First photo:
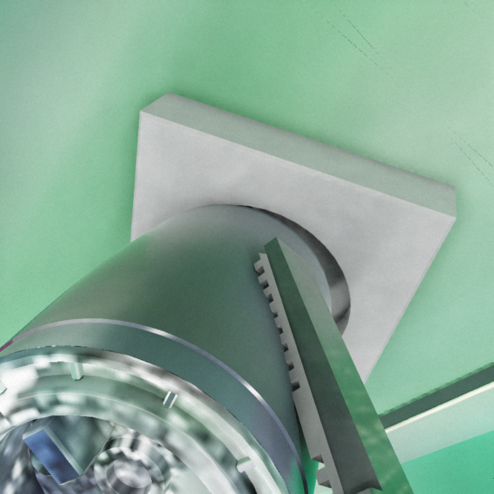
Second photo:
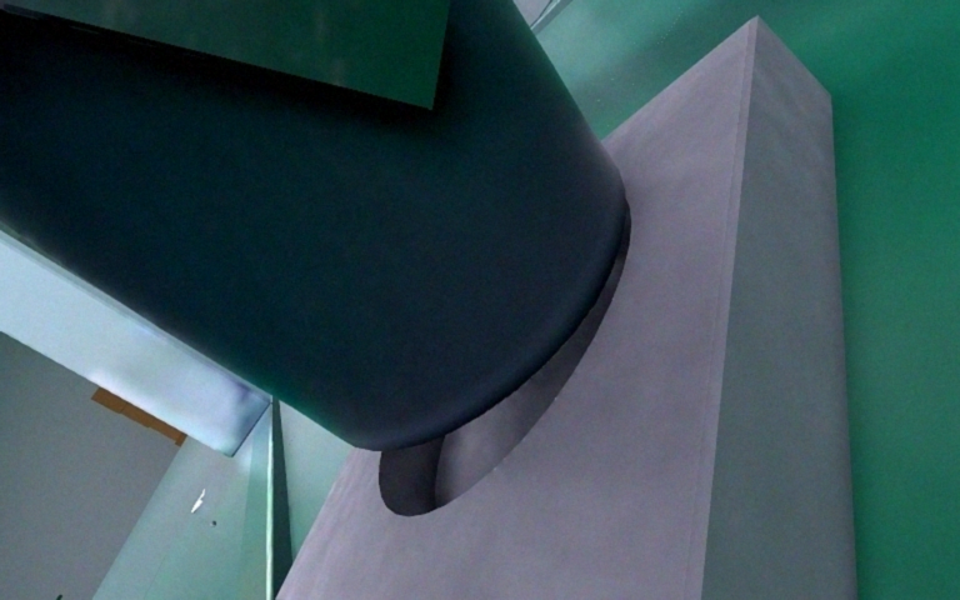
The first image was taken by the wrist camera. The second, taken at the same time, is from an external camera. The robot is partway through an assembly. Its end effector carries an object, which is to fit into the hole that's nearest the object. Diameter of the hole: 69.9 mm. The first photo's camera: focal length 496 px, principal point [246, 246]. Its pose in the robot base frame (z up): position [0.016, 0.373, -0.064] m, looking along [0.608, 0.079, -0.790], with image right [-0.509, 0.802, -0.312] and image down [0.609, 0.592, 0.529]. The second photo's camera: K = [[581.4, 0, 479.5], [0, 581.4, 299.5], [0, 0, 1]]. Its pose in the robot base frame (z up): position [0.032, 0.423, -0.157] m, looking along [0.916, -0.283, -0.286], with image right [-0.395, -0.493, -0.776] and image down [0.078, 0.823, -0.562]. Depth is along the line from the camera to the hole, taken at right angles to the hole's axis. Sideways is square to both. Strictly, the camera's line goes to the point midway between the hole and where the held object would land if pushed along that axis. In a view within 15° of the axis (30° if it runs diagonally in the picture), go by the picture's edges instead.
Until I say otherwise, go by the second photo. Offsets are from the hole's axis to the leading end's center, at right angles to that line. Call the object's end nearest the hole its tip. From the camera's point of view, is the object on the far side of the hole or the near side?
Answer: The far side
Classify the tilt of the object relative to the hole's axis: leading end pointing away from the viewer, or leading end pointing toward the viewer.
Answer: Away
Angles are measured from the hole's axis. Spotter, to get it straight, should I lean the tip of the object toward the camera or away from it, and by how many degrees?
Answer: Toward the camera, 15°
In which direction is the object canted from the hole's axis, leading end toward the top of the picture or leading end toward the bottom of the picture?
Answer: Down
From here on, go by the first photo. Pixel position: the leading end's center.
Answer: [227, 302]
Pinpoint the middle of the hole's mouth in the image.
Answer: [250, 293]
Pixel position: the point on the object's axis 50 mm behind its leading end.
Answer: [180, 387]
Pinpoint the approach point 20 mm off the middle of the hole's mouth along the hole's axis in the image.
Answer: [230, 331]
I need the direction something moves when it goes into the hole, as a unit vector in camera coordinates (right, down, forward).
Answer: [0.31, -0.53, 0.79]
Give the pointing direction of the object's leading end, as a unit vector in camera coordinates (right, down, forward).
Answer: [0.19, -0.30, 0.93]
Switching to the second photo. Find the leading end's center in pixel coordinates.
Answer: [461, 284]
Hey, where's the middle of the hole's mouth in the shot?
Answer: [489, 335]
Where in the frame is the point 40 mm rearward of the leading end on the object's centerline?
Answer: [295, 119]
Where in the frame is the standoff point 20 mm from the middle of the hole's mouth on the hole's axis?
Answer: [402, 274]
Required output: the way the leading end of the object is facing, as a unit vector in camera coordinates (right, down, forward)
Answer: [0.61, 0.60, 0.52]
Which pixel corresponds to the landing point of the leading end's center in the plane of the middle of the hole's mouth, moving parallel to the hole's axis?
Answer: [501, 313]
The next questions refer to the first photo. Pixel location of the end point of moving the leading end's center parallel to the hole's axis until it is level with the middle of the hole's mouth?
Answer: [237, 285]
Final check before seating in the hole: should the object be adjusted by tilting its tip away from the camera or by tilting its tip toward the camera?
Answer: It should be adjusted by tilting its tip 17° toward the camera.
